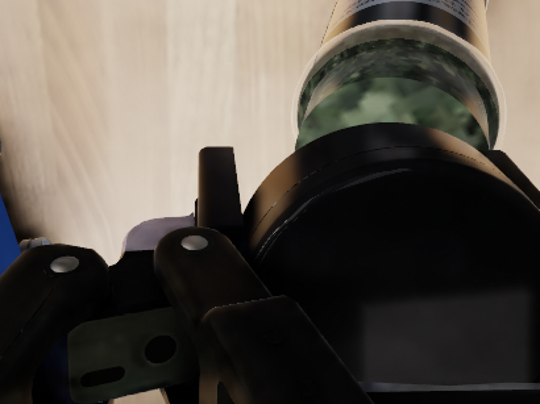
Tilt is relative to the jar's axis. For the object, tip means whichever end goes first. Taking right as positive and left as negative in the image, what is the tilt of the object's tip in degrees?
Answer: -14°
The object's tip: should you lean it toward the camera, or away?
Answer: toward
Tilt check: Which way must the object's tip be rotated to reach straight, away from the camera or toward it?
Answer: The tip must be rotated 12° toward the camera.
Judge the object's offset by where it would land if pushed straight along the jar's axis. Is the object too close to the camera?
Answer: Yes.
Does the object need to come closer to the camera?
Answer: No.
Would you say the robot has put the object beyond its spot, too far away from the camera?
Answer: No
